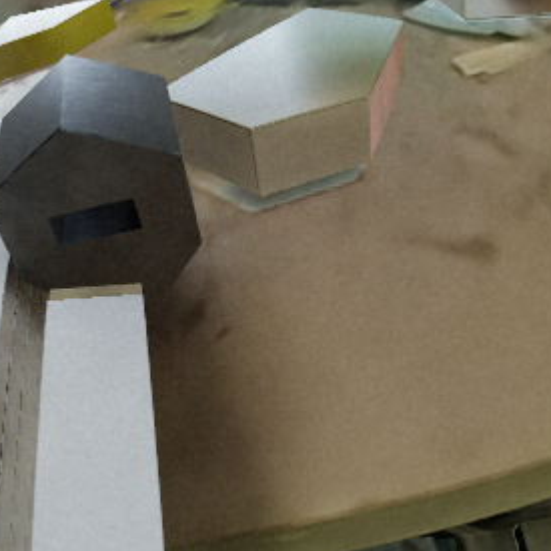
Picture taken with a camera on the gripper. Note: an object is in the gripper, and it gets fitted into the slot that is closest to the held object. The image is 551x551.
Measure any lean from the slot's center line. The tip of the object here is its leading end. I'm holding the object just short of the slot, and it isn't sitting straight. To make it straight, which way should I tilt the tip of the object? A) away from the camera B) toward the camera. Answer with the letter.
B
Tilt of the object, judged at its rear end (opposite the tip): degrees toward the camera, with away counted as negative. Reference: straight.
3°
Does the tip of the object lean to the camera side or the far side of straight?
It leans to the far side, by 3°.
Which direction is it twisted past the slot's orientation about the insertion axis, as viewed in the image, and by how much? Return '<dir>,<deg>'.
clockwise,11
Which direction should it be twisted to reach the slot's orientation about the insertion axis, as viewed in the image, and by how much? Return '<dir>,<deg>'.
counterclockwise,11
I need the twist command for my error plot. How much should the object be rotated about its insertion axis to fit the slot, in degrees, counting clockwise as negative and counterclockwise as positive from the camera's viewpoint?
11°
